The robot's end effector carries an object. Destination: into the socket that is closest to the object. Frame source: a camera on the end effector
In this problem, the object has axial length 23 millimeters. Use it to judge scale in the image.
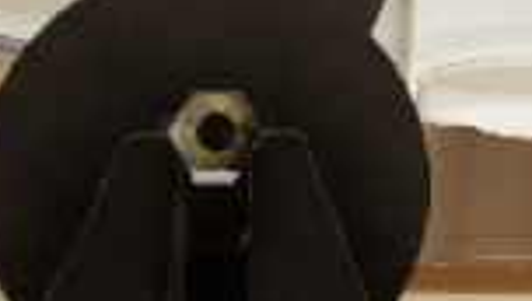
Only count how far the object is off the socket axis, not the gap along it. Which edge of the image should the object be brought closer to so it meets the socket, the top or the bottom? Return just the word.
bottom

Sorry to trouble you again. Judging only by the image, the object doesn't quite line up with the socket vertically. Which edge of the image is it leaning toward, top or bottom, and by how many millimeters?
Top, 2.6 mm
